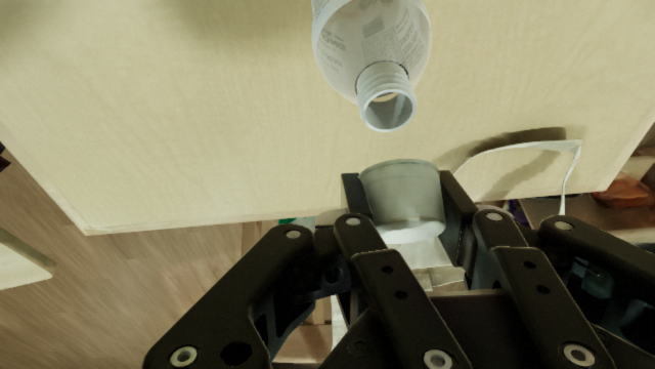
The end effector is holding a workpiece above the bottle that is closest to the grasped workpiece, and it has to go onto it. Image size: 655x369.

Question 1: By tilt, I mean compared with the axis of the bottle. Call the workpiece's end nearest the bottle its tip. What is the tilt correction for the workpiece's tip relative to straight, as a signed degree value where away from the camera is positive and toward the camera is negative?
+16°

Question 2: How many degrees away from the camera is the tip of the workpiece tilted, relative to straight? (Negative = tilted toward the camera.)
-16°

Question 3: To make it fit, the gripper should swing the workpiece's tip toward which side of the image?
Left

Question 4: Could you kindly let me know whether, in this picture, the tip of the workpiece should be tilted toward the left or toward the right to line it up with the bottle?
The tip should be tilted toward the left.

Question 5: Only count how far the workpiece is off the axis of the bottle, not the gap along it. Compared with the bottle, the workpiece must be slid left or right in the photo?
Right
